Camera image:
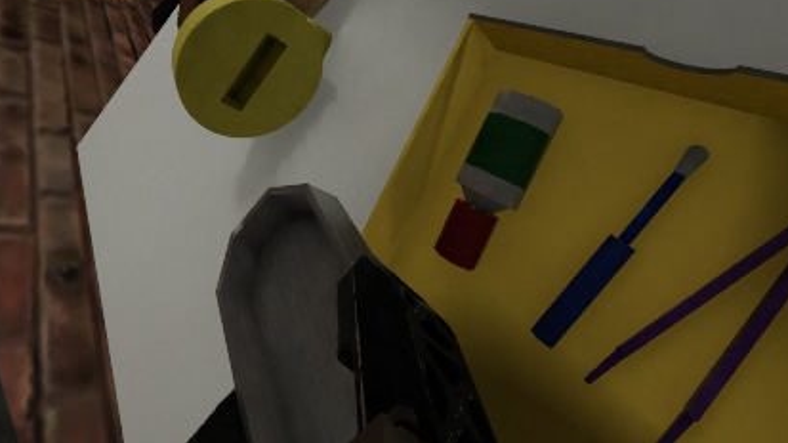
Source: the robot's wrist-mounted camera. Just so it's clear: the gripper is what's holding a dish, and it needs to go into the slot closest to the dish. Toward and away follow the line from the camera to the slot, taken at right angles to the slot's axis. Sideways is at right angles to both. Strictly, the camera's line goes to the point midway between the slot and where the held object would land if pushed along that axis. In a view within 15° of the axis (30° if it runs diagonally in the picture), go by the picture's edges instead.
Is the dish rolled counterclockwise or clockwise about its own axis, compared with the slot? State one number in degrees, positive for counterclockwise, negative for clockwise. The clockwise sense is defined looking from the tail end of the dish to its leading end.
-2
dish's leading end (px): [264, 216]
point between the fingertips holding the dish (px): [305, 323]
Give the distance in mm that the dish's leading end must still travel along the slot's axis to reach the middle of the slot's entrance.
Can't tell exactly from this far: probably 128 to 161 mm. A closer look would settle it.
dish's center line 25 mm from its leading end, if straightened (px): [282, 259]
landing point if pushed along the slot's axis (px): [208, 81]
